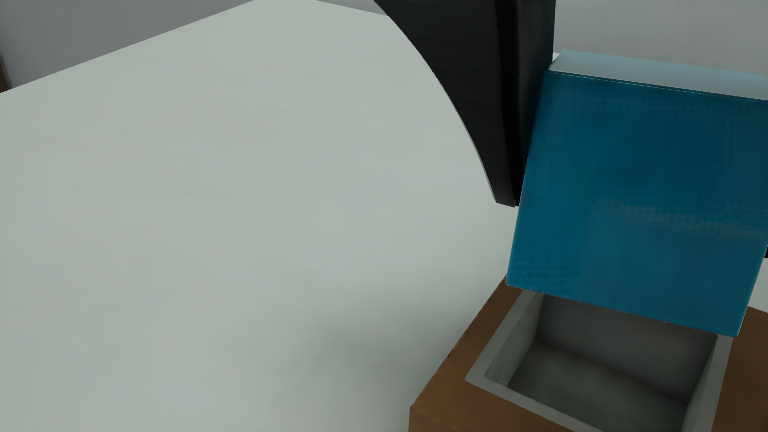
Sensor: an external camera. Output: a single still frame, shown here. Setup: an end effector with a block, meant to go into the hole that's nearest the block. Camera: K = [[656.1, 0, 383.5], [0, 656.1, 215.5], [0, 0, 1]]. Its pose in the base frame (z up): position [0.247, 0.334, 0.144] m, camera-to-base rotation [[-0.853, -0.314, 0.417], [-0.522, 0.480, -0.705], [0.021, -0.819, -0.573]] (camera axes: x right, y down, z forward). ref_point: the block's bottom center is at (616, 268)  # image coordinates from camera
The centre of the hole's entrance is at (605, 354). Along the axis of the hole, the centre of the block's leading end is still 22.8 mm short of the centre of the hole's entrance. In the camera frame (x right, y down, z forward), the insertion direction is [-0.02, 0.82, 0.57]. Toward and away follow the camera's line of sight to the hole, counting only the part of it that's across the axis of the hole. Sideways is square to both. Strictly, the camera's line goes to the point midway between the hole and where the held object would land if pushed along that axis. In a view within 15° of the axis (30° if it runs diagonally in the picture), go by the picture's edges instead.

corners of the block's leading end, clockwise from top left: (531, 217), (709, 253), (737, 340), (504, 286)
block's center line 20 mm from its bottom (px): (639, 174)
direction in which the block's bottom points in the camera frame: [-0.09, 0.93, 0.36]
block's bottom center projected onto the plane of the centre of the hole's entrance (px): (593, 347)
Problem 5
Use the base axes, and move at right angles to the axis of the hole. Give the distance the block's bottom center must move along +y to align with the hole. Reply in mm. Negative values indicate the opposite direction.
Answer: 0.6
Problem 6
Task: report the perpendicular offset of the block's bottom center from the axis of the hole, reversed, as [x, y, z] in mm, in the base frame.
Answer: [-2.8, 0.6, 0.0]
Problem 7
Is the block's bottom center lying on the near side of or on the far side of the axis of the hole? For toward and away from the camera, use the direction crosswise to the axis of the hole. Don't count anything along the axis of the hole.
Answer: far side
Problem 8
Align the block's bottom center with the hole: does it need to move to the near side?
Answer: yes
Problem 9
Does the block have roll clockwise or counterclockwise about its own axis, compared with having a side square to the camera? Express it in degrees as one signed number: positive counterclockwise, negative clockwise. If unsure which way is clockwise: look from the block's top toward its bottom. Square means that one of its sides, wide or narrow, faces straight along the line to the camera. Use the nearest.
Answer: 5
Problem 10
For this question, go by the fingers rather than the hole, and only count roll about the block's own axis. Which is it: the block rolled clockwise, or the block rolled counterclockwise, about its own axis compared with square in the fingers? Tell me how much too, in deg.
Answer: 1° counterclockwise
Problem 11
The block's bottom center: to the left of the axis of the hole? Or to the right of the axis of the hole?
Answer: left
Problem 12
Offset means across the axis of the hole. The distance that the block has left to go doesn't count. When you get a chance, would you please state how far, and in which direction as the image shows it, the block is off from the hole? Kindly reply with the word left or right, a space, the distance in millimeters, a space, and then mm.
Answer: left 2.8 mm
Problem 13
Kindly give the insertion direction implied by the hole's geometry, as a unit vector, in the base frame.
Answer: [0.00, 0.00, -1.00]
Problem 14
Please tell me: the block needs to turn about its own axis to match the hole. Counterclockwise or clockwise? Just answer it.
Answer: clockwise
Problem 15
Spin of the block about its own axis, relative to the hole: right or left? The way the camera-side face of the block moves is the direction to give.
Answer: right
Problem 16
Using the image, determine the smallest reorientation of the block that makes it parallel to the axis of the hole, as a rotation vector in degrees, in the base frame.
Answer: [-14, -4, 0]
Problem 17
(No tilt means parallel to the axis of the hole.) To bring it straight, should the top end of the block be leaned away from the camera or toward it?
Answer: Lean it 14 degrees toward the camera.
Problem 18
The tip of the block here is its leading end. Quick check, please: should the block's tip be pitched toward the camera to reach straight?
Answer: No
